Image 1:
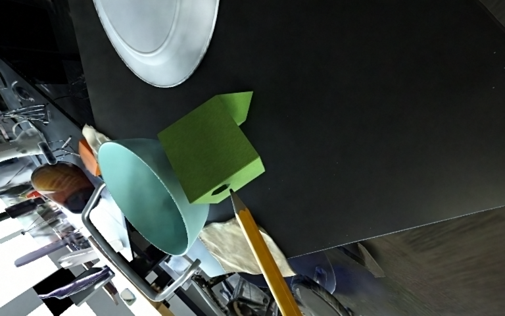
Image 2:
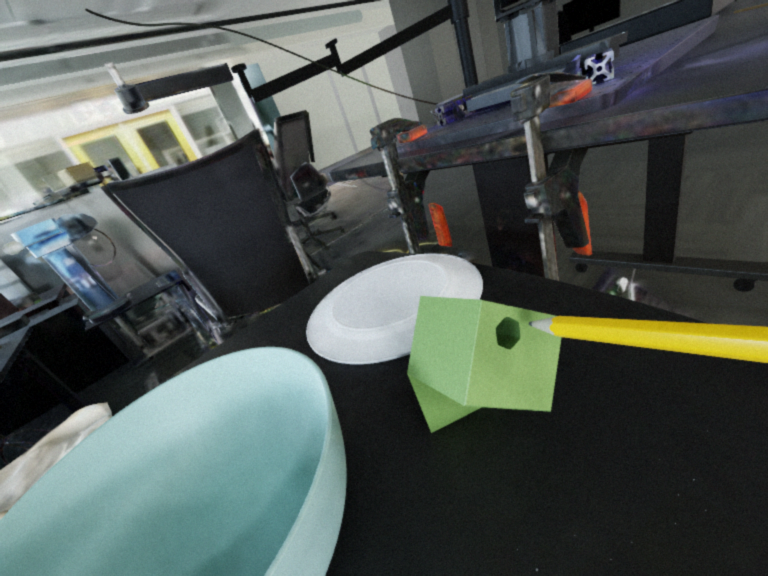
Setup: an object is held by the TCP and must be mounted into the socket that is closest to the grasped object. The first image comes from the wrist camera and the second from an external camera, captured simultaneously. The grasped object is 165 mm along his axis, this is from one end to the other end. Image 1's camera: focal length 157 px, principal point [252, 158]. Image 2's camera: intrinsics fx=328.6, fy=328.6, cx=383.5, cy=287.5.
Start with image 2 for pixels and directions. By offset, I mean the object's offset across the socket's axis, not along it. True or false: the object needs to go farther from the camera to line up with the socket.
False
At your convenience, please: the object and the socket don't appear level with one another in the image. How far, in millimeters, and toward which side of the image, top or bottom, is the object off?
Toward the top, 5.3 mm
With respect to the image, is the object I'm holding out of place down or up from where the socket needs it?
up
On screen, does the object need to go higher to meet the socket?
No
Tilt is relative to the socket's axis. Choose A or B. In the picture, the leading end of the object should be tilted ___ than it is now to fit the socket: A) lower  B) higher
B
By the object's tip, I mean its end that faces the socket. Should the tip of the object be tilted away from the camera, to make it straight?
No
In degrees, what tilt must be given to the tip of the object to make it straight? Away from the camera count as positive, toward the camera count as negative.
-4°
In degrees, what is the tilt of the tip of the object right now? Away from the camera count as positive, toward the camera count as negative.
+4°
